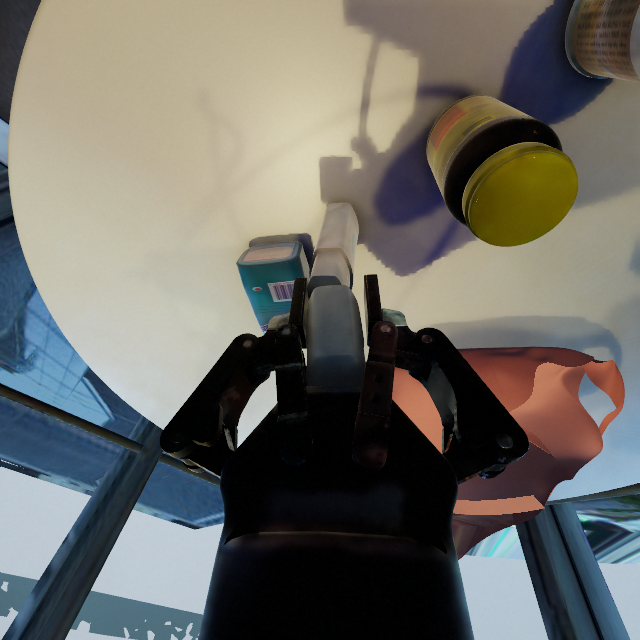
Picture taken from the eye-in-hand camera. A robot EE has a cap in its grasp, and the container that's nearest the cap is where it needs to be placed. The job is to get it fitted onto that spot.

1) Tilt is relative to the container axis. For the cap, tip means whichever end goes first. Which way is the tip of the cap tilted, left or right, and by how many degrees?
Left, 9 degrees
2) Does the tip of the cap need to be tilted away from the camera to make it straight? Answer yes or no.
yes
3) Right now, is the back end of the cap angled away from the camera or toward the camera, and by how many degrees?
Away from the camera, 4 degrees
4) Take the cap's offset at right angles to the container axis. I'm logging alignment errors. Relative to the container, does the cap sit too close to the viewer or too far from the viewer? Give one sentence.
It sits too close to the viewer.
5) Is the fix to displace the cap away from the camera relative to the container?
Yes
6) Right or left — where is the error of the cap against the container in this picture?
Right
